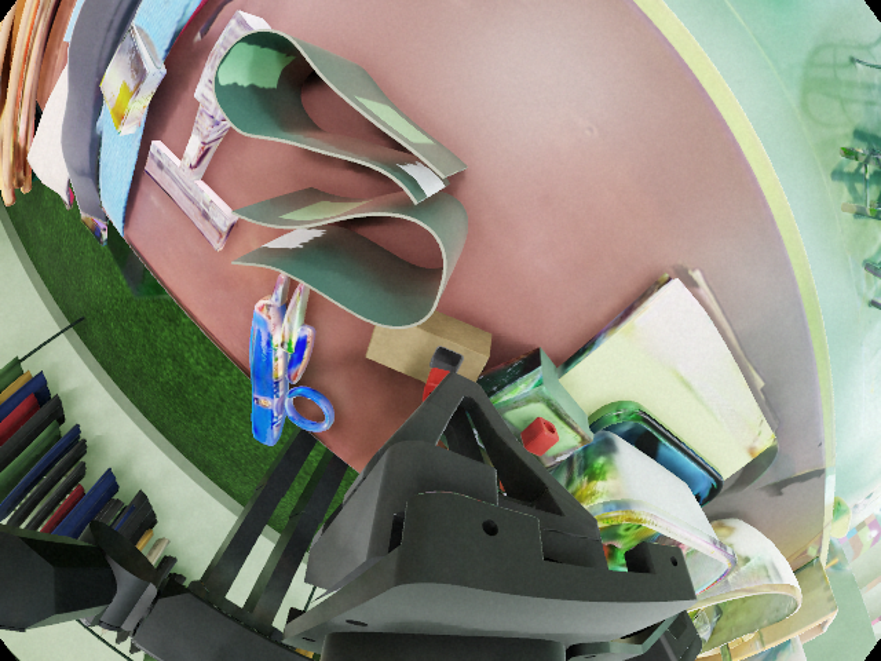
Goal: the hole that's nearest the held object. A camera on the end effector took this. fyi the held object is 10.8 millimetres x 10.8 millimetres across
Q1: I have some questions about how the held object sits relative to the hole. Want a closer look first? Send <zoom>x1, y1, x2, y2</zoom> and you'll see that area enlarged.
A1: <zoom>360, 290, 500, 430</zoom>
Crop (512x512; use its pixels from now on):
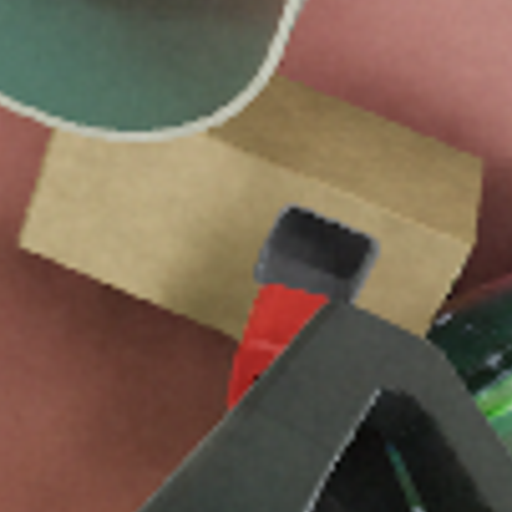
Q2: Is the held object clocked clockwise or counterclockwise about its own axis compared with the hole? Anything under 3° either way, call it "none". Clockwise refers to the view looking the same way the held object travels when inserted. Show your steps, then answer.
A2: Across its leading end, its midline runs from (253, 315) to (346, 339)
Matched to the hole, that would run from (255, 309) to (343, 345)
So it's rolled about 10° counterclockwise
Answer: counterclockwise
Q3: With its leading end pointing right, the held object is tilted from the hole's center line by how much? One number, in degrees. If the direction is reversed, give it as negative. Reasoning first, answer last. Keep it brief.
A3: Leading end at (299, 327)
10 mm back along its center line: (283, 380)
If it were straight, that would be at (283, 381)
The difference has a component of 0.2 px right
At about 9.4 px/mm, that's 0.2 / 9.4 = 0.0 mm
Its rear end leans asin(0.0 / 10) = 0° that way
Answer: 0
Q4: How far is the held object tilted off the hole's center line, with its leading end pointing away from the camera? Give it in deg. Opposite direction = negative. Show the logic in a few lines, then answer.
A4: If it were straight, the held object would be seen about 37° from end-on
It's seen about 36° from end-on
Its rear end leans 37 - 36 = 1° towards the camera, so its leading end points away from the camera
Answer: 1
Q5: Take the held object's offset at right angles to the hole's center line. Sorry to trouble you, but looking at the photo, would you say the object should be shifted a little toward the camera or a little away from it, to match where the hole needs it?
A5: toward
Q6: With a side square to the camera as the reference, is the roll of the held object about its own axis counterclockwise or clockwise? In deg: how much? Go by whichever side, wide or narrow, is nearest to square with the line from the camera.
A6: counterclockwise, 3°
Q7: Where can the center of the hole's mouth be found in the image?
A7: (315, 261)
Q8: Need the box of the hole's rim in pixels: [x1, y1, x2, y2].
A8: [253, 203, 380, 316]
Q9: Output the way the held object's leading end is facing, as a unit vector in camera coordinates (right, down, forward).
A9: [0.17, -0.45, 0.88]
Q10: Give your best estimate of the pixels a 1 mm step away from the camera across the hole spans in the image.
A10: 7.2
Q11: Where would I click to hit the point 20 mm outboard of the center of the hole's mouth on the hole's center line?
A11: (284, 364)
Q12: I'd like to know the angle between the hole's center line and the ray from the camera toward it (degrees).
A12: 34°
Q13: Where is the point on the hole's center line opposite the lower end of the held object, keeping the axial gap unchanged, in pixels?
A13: (304, 299)
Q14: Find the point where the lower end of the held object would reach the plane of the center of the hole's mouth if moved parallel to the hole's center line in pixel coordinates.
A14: (311, 288)
